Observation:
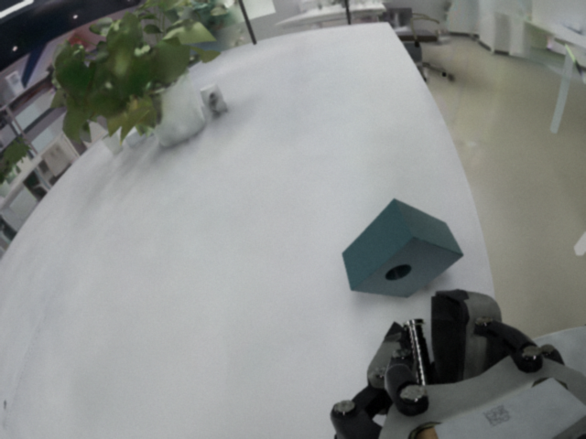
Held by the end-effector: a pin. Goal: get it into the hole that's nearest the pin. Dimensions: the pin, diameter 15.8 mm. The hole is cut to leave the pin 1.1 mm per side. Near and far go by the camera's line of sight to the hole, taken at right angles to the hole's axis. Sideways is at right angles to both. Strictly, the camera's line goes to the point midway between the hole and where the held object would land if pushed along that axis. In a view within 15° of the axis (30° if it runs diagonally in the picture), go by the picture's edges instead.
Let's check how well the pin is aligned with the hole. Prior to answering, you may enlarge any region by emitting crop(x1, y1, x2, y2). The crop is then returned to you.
crop(360, 240, 530, 410)
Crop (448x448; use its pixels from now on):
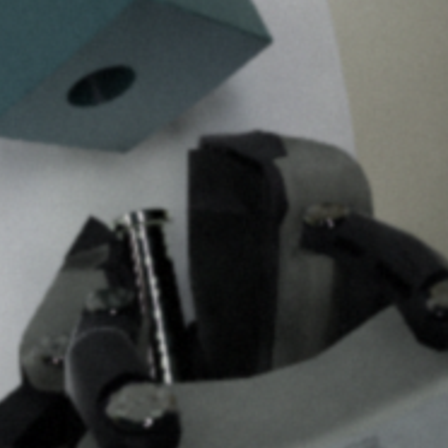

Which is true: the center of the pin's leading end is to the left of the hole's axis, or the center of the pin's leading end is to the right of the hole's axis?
Left

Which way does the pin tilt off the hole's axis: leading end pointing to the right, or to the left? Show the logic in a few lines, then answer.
Leading end at (137, 221)
30 mm back along its center line: (160, 345)
If it were straight, that would be at (172, 342)
The difference has a component of 12.1 px to the left
At about 4.65 px/mm, that's 12.1 / 4.65 = 2.6 mm
Its tail end leans asin(2.6 / 30) = 5° that way, so its leading end points to the right
Answer: Right

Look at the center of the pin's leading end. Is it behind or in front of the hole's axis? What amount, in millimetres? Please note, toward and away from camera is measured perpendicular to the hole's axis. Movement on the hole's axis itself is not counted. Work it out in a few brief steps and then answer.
Leading end at (137, 221), hole at (101, 87)
Gap along the axis ≈ 33.0 mm
Pushed straight in, it lands at (98, 102)
Its miss has a component of 13.0 px away from the viewer
Scale that way ≈ 1.77 px/mm
Offset = 13.0 / 1.77 = 7.3 mm
Answer: Behind, 7.3 mm
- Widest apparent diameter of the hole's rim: 73 px
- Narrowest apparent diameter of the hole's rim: 33 px
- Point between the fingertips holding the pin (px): (139, 246)
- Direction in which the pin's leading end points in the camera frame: [0.01, -0.72, 0.69]
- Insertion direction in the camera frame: [-0.08, -0.72, 0.69]
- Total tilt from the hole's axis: 6 degrees
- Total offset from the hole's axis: 7.6 mm
